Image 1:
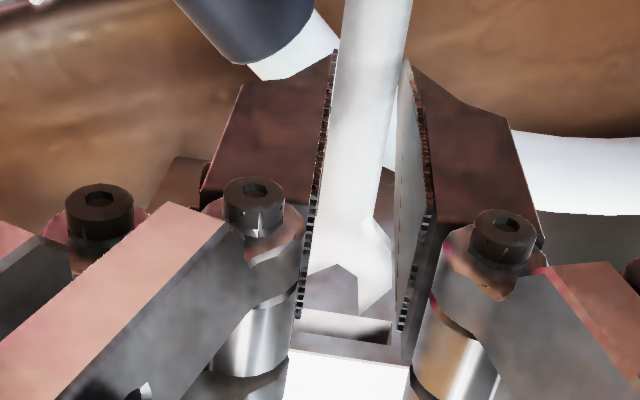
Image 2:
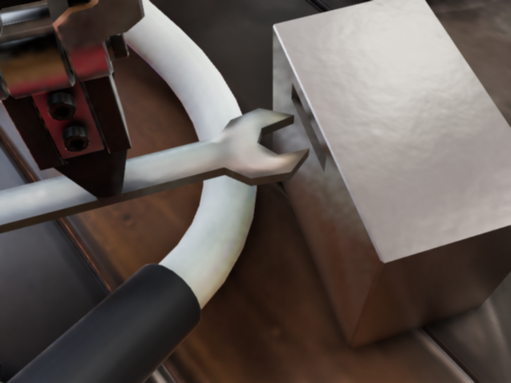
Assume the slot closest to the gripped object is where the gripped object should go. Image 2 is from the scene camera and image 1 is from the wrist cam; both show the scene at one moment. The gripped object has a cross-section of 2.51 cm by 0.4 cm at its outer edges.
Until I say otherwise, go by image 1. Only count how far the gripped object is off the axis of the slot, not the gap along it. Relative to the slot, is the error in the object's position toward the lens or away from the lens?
Away from the lens
